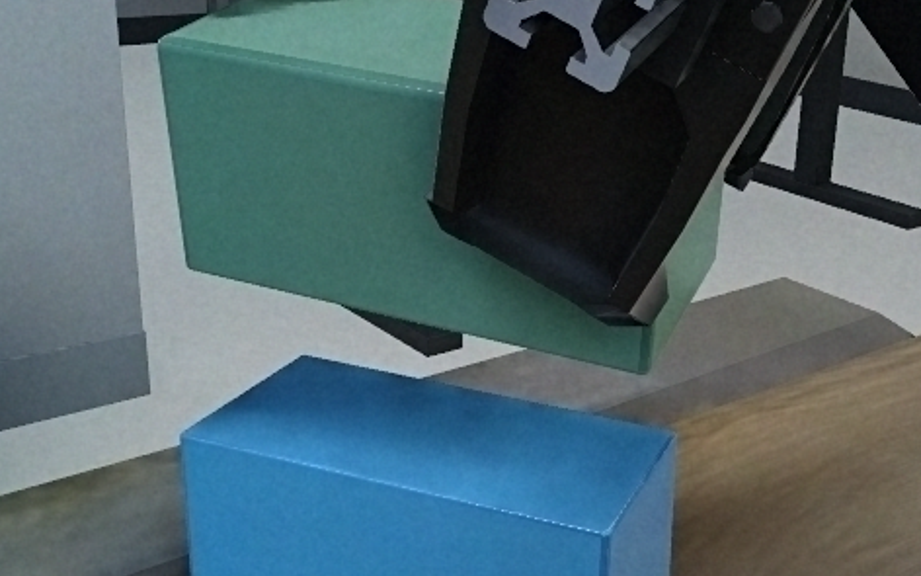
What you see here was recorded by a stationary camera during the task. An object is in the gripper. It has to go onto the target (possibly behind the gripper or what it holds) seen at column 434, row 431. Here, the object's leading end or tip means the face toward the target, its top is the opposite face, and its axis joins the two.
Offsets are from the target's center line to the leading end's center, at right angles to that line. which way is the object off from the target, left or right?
right

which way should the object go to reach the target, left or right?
left

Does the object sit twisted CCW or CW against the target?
It sits twisted 2° CCW.

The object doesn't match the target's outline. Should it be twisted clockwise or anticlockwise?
clockwise

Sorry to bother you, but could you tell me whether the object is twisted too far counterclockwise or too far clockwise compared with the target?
Counterclockwise

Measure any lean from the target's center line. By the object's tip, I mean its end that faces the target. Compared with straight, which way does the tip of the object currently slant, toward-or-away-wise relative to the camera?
Away from the camera

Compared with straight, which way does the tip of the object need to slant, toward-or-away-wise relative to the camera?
Toward the camera

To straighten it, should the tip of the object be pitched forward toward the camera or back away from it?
The tip should be pitched forward toward the camera.
